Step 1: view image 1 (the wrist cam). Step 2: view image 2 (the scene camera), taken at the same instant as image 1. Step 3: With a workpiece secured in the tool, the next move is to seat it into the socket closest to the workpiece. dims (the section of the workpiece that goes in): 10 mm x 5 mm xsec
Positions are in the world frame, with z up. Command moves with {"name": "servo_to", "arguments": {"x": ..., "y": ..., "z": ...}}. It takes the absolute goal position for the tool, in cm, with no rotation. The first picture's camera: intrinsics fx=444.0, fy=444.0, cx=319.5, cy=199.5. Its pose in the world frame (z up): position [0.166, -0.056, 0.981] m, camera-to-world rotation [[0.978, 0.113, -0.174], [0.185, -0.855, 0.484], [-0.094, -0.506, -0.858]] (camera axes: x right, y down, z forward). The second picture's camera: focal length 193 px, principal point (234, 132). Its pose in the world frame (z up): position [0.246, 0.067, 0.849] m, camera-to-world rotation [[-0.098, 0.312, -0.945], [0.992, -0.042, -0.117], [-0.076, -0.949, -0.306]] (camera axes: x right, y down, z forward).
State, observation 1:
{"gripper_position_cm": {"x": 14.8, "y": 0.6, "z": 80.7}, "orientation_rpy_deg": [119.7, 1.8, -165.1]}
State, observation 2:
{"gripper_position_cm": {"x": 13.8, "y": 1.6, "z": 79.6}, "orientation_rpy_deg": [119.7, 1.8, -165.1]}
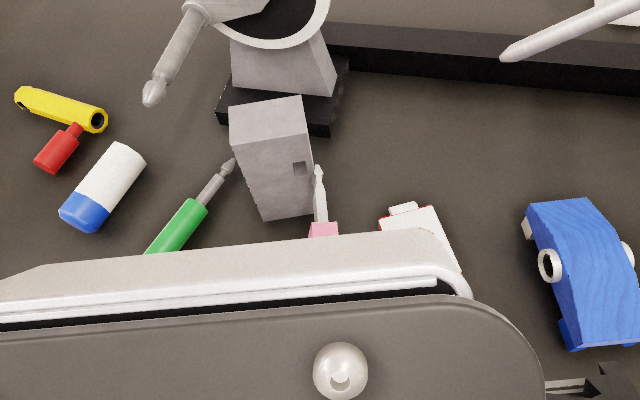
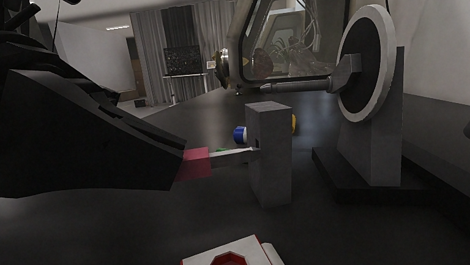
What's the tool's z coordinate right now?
79.6

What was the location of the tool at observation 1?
{"x": 14.8, "y": 0.6, "z": 80.7}
